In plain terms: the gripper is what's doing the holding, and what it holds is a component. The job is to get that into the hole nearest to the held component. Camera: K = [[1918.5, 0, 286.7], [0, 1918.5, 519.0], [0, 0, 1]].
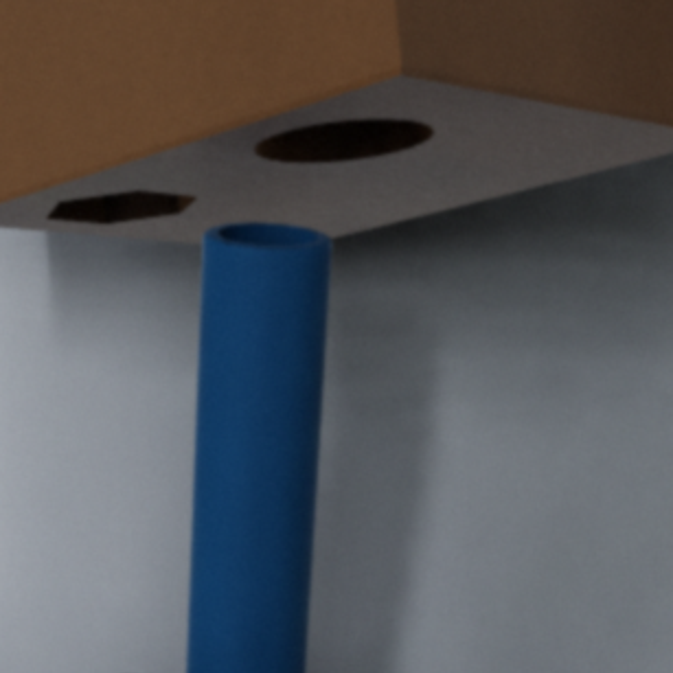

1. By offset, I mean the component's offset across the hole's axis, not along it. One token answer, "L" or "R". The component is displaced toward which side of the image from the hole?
L

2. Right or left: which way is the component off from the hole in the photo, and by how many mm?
Left, 8.0 mm

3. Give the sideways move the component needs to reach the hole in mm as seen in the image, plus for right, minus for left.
+8.0 mm

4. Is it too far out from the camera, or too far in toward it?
Too far out from the camera, 2.2 mm.

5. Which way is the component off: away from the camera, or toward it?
away

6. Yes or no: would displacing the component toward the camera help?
Yes

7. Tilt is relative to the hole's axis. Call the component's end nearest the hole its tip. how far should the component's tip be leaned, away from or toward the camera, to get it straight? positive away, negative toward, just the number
+22°

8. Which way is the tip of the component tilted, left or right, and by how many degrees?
Right, 9 degrees

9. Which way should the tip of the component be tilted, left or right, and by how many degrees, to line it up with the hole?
Left, 9 degrees

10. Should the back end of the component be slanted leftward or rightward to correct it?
It should be slanted rightward.
